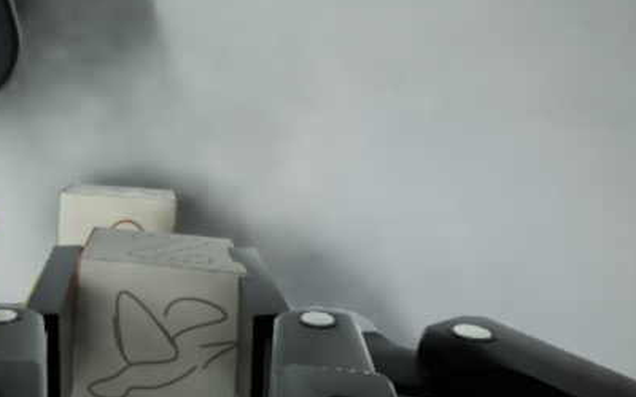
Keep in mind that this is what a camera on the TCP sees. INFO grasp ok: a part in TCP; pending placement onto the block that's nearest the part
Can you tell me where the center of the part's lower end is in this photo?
(157, 297)

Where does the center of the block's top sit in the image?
(114, 253)

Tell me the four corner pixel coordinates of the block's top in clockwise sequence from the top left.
(58, 191), (179, 199), (170, 315), (51, 306)

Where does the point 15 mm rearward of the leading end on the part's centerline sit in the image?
(156, 319)

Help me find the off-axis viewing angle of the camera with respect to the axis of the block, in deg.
11

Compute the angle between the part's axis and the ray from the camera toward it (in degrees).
17

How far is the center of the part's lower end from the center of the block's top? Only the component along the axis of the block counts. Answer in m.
Hard to tell when looking along the axis: roughly 0.011 to 0.029 m. A side view would settle it.

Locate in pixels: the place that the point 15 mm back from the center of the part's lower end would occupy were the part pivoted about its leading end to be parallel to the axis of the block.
(157, 315)

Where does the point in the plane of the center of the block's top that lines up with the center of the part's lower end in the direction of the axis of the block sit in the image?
(157, 275)

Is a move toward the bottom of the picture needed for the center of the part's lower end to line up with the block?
No

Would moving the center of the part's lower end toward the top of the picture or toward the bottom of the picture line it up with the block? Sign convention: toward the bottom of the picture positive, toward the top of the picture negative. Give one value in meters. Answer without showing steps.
-0.006

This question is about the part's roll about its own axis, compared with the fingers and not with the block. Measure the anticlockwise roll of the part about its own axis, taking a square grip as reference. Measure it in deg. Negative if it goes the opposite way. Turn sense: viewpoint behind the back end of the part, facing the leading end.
-5

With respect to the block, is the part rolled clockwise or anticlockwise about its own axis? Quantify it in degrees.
1° clockwise
